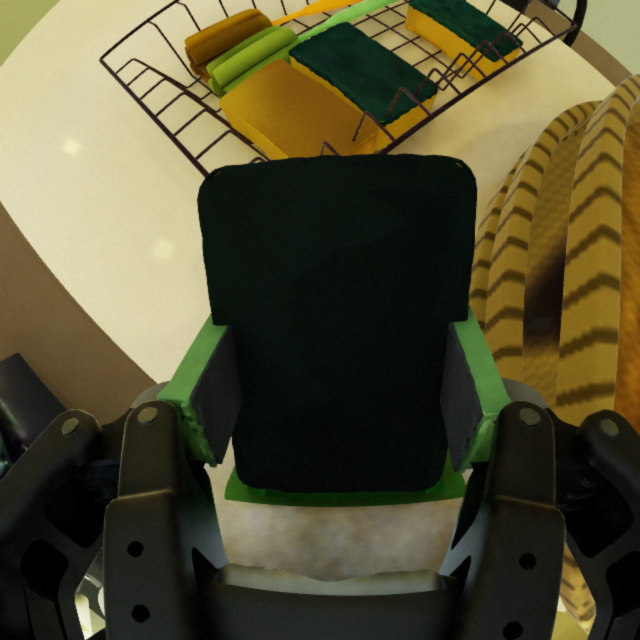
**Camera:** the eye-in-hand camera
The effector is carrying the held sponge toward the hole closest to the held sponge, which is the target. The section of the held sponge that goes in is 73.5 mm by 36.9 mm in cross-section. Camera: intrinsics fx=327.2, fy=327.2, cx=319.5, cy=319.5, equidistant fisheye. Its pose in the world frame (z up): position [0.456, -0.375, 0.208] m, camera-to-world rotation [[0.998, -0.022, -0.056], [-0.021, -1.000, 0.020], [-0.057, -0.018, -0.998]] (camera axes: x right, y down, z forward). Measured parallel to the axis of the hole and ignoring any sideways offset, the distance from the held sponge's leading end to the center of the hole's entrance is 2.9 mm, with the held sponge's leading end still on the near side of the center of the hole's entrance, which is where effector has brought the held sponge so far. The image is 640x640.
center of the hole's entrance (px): (345, 464)
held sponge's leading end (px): (340, 463)
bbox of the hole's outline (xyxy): [243, 433, 449, 494]
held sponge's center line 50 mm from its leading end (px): (339, 347)
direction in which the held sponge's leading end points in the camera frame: [0.03, 0.95, 0.30]
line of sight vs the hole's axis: 49°
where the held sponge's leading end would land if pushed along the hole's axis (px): (340, 469)

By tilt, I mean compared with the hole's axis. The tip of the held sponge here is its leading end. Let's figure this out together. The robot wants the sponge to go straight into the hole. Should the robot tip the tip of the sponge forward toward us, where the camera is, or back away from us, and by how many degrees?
Forward toward us, 2 degrees.

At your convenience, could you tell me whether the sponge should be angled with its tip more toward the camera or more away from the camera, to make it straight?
Toward

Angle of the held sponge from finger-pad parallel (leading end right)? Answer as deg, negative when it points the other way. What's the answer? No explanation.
0

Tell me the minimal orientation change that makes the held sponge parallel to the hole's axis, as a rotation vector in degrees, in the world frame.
[-2, 0, 0]

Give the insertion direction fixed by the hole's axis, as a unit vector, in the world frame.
[0.00, -0.96, -0.28]

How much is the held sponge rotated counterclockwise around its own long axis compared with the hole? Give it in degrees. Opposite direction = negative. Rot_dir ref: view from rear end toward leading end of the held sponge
-1

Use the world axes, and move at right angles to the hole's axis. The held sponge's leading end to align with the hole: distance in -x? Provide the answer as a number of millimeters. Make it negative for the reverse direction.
-2

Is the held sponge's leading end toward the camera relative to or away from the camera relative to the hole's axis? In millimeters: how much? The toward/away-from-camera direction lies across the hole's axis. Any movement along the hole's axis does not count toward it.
toward, 3 mm

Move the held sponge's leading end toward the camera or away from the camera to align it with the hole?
away

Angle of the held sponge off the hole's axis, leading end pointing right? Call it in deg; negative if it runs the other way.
0

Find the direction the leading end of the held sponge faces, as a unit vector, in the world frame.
[0.00, -0.95, -0.32]

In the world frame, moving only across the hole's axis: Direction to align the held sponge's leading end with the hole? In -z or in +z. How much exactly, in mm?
-z, 3 mm
